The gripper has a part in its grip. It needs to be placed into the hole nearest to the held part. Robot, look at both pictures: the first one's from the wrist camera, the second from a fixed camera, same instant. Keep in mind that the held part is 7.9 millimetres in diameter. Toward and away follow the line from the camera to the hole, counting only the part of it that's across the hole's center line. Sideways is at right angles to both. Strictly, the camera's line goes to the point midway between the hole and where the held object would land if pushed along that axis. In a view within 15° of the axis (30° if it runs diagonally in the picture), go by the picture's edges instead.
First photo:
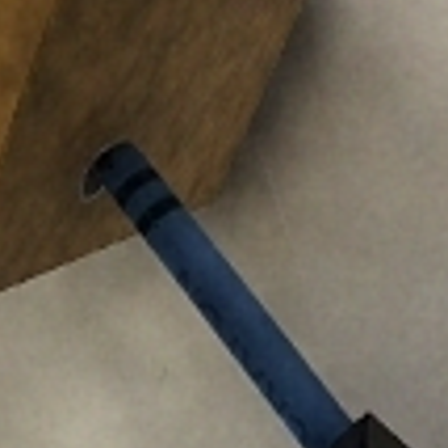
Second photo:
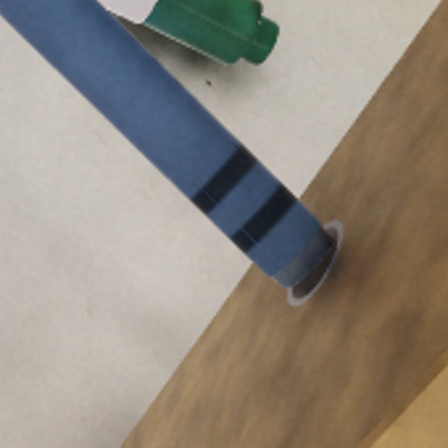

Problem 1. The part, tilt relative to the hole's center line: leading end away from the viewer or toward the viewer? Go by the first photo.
Away
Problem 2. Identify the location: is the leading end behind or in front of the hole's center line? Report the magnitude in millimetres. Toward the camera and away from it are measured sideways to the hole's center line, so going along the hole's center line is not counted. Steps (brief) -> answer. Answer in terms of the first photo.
The first photo: leading end at (112, 156), hole at (99, 172)
The second photo: leading end at (311, 266), hole at (314, 263)
Let g be the gap along the axis, d the offset away from the first photo's camera, and s the offset downward in the first photo
s ≈ -3.2 mm
In the first photo it looks 0.5 mm out along the axis: 0.92 g + 0.39 d = 0.5
In the second photo it looks 0.4 mm across the axis (down is positive): 0.69 d - 0.73 s = 0.4
Solving: g = 1.7 mm, d = -2.8 mm
=> In front, 2.8 mm
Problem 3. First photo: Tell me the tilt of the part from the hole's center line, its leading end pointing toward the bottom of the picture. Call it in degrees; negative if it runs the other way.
-20
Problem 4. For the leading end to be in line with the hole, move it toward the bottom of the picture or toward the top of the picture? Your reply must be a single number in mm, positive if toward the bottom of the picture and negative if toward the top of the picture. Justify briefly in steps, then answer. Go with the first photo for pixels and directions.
Leading end at (112, 156), hole at (99, 172)
Gap along the axis ≈ 1.7 mm
Pushed straight in, it lands at (104, 151)
Its miss has a component of 20.7 px toward the top of the picture
Scale that way ≈ 6.48 px/mm
Offset = 20.7 / 6.48 = 3.2 mm
=> 3.2
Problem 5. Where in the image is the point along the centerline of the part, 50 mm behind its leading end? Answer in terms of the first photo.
(310, 412)
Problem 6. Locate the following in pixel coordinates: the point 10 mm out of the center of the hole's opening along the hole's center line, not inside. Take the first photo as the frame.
(151, 203)
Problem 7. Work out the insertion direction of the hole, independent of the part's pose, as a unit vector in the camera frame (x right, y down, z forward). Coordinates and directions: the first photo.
[-0.82, -0.52, 0.23]
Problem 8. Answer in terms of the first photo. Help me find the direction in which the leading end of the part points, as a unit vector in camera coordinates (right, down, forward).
[-0.59, -0.77, 0.25]
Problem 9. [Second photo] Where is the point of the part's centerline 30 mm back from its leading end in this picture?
(108, 67)
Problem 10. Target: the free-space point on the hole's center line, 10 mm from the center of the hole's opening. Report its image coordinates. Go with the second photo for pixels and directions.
(237, 224)
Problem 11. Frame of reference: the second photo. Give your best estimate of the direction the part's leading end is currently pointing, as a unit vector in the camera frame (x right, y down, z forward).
[0.73, 0.68, 0.10]
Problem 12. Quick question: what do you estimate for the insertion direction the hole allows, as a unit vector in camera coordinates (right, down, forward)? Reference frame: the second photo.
[0.90, 0.39, 0.21]
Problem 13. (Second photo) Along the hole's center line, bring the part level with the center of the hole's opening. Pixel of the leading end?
(324, 273)
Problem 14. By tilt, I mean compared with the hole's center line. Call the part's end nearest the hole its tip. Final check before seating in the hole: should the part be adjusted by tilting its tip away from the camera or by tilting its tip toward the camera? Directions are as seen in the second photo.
It should be adjusted by tilting its tip 11° away from the camera.
